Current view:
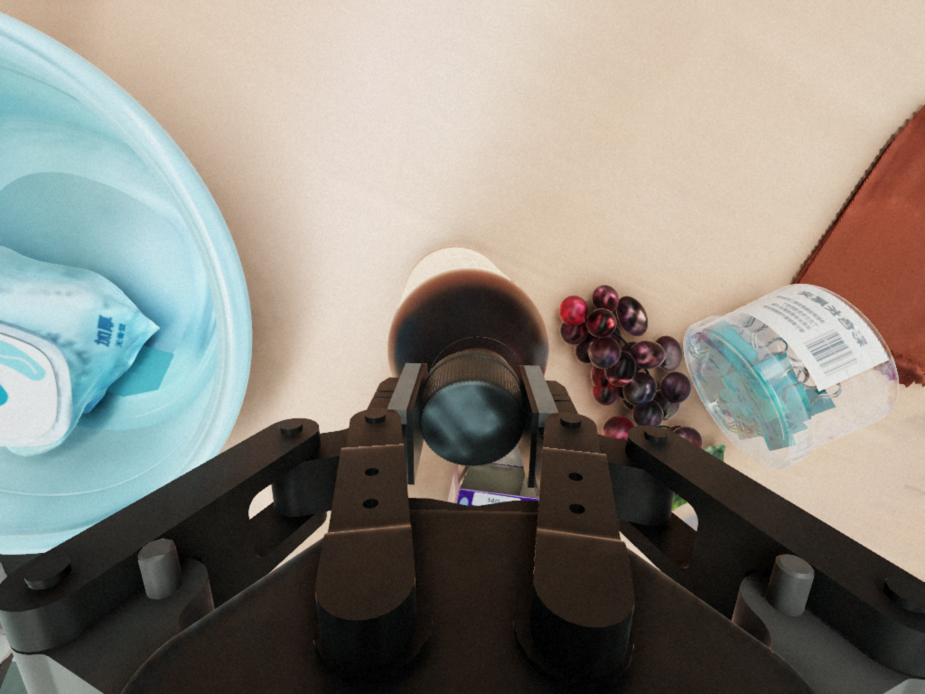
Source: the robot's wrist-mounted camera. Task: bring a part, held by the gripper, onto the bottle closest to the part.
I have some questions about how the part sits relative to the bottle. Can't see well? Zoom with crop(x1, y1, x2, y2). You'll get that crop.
crop(400, 290, 580, 470)
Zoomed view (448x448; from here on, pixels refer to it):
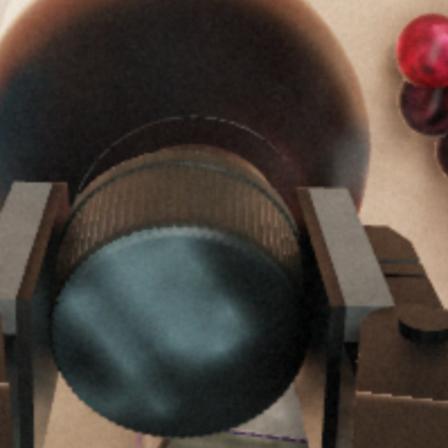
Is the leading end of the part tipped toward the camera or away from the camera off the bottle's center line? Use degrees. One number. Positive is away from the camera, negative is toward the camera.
-7.7
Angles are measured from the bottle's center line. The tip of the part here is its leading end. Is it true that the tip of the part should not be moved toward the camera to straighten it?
Yes
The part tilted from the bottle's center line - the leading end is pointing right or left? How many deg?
right, 6.7°
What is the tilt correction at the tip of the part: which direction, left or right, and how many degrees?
Left, 6.7°
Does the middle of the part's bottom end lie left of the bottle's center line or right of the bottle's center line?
left
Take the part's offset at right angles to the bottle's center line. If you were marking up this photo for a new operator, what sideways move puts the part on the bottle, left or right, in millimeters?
Right, 2.2 mm
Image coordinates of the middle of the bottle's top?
(190, 233)
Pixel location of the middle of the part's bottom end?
(179, 259)
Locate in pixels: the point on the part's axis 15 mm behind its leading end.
(178, 327)
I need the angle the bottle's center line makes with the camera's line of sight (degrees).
21.7°
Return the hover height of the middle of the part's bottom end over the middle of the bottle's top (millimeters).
9.1 mm
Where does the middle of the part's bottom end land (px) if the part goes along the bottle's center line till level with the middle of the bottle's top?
(173, 233)
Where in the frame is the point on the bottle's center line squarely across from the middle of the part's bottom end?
(197, 259)
